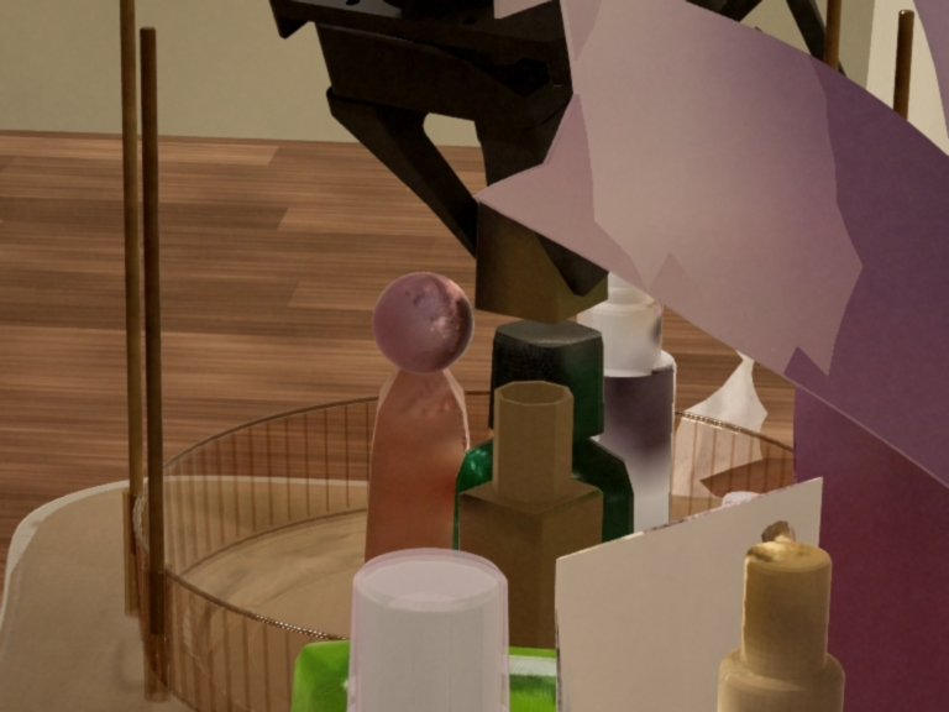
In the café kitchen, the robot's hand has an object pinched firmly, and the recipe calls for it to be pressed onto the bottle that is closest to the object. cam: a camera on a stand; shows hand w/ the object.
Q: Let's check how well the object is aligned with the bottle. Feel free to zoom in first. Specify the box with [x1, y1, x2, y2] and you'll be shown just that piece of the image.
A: [350, 210, 650, 510]
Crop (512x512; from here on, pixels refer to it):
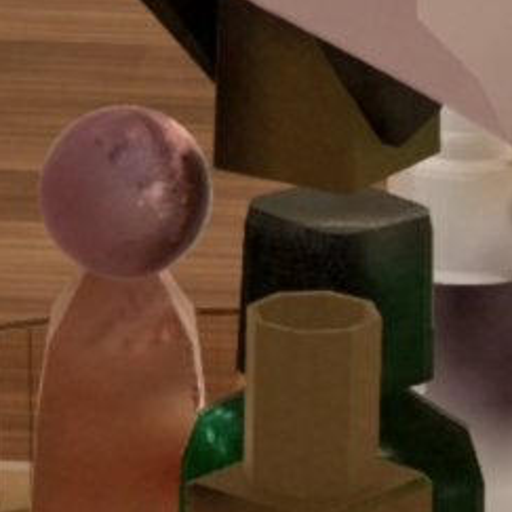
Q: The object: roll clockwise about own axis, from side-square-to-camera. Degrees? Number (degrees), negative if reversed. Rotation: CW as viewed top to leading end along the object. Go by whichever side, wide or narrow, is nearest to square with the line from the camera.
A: 32
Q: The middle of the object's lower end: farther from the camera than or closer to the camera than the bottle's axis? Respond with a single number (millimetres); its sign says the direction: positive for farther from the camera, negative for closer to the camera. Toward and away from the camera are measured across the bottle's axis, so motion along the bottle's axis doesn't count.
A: -7
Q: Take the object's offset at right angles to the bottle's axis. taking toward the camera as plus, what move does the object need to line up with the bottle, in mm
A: -7 mm
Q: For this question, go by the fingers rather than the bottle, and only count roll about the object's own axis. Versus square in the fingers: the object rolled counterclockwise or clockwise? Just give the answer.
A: counterclockwise
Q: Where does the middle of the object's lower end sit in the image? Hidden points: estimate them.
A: (327, 158)
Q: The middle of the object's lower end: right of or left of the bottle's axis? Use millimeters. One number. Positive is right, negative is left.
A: 2
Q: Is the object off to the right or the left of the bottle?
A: It's off to the right.
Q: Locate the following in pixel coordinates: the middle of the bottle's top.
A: (314, 311)
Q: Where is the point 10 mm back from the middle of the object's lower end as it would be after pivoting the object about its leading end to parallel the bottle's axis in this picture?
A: (329, 101)
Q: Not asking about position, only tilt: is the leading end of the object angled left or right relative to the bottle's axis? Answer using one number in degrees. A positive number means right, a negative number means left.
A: 1
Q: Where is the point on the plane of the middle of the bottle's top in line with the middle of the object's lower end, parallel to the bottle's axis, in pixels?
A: (323, 324)
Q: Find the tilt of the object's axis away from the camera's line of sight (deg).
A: 73
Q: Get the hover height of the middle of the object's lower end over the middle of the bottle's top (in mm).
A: 29
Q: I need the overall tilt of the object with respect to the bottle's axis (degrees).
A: 1
